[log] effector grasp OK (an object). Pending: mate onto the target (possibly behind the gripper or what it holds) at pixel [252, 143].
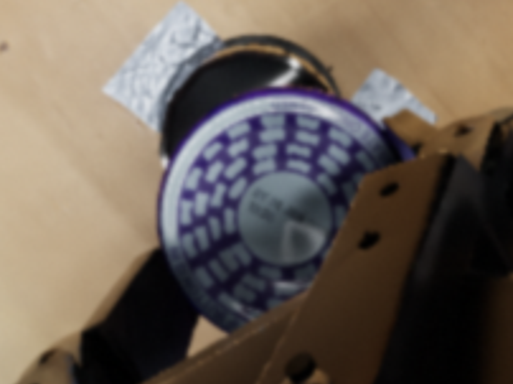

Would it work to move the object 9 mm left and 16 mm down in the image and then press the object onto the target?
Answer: Not yet. That move goes the wrong way. Swing the object's back end 6.7° right, pivoting on its leading end. Shift the object 9 mm left and 16 mm up in the image. Then slide it straight on.
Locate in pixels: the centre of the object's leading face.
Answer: (286, 211)
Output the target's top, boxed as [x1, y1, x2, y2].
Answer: [159, 50, 344, 234]
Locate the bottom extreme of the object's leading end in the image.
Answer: (286, 336)
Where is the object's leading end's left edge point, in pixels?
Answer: (163, 208)
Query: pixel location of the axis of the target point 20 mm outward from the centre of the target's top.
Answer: (251, 149)
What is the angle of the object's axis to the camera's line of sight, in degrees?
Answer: 14.4
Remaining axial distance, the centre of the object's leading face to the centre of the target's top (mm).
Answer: Hard to tell from nearly end-on: about 24 to 40 mm. A side view would settle it.
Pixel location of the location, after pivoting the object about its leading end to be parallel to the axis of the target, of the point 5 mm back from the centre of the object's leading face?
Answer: (287, 216)
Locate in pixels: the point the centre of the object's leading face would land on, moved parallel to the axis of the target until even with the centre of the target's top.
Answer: (281, 192)
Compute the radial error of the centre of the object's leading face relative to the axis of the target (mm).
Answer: 18
